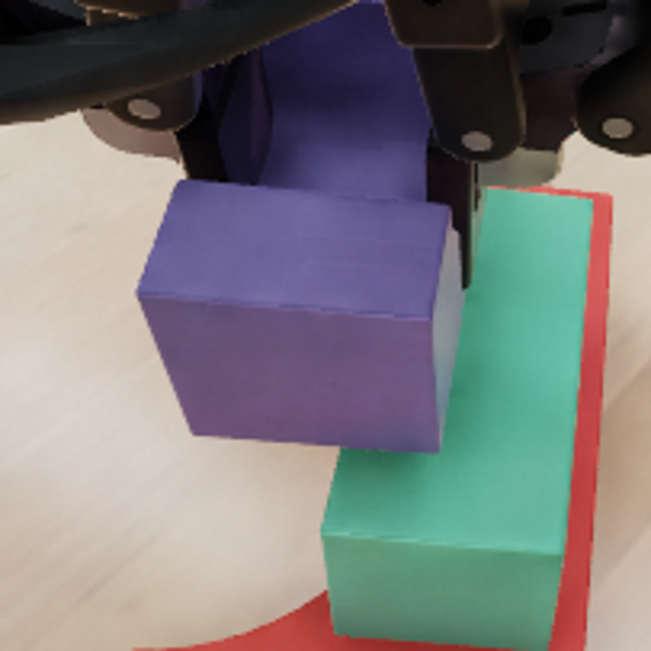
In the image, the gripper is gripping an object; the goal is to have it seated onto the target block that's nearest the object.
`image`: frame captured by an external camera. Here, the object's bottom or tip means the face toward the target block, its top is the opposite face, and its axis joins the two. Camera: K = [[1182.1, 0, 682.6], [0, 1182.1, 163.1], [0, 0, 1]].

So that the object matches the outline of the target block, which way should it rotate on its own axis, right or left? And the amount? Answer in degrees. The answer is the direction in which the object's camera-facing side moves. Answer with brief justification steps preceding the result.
Across its bottom, its midline runs from (251, 235) to (472, 254)
Matched to the target block, that would run from (251, 234) to (472, 255)
So it's rolled about 0°
Answer: 0 deg
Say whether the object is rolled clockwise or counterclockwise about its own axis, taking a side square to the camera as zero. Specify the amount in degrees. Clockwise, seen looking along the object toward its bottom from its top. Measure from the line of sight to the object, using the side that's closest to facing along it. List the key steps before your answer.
Across its bottom, its midline runs from (251, 235) to (472, 254)
Square to the camera, that would run from (248, 258) to (472, 232)
So it's rolled about 15° clockwise
Answer: clockwise, 15 deg
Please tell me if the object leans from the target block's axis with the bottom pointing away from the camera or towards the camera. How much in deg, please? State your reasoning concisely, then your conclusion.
Bottom at (362, 245)
30 mm back along its center line: (350, 129)
If it were straight, that would be at (353, 116)
The difference has a component of 12.9 px towards the camera
At about 4.45 px/mm, that's 12.9 / 4.45 = 2.9 mm
Its top leans asin(2.9 / 30) = 6° that way, so its bottom points away from the camera
Answer: away, 6 deg
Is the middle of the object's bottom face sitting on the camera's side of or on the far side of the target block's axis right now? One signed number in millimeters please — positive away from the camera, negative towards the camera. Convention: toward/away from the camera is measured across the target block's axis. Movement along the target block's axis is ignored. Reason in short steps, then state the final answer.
Bottom at (362, 245), target block at (475, 340)
Gap along the axis ≈ 9.2 mm
Pushed straight on, it lands at (365, 279)
Its miss has a component of 66.4 px away from the camera
Scale that way ≈ 4.53 px/mm
Offset = 66.4 / 4.53 = 14.7 mm
Answer: 14.7
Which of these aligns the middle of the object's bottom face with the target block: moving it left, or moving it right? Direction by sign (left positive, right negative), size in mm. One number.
-18.6
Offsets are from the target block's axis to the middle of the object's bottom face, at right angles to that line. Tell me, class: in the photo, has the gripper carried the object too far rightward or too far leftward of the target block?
It has carried it too far leftward.
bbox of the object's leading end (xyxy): [189, 75, 496, 456]
